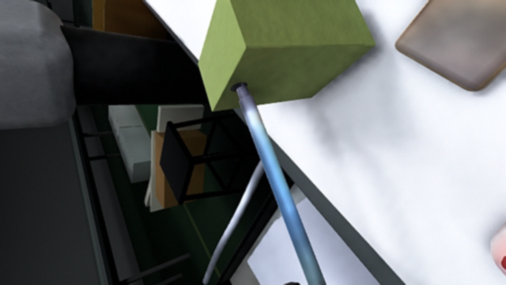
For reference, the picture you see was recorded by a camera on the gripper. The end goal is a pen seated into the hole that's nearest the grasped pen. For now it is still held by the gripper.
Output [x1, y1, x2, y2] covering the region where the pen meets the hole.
[190, 60, 290, 160]
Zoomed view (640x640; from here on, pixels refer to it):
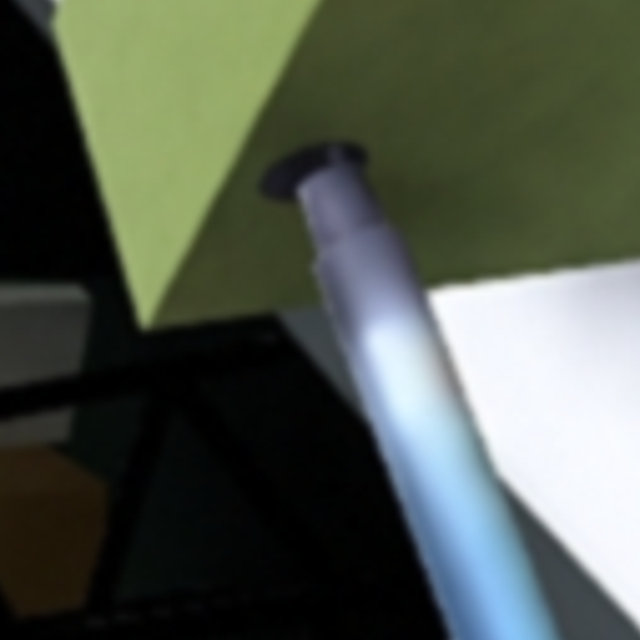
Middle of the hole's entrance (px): [313, 172]
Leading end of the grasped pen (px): [331, 180]
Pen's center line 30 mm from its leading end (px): [458, 513]
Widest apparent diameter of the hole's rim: 100 px
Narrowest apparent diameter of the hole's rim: 44 px
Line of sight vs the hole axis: 65°
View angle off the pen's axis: 68°
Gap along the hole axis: 3.2 mm
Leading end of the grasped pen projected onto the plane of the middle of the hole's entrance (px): [320, 146]
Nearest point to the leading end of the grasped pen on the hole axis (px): [324, 205]
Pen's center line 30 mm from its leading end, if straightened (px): [441, 515]

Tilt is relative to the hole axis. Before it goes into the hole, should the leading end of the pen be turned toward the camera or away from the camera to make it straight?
away

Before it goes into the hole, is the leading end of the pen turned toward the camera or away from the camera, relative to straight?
toward

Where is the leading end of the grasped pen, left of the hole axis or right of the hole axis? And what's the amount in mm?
Right, 1.2 mm

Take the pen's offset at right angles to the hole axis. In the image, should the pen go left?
Yes

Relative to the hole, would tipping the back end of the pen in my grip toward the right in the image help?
No

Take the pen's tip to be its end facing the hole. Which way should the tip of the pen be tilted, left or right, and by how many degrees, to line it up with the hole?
Right, 3 degrees

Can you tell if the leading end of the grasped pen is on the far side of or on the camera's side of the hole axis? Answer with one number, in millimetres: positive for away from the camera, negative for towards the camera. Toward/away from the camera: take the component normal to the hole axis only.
-4.4
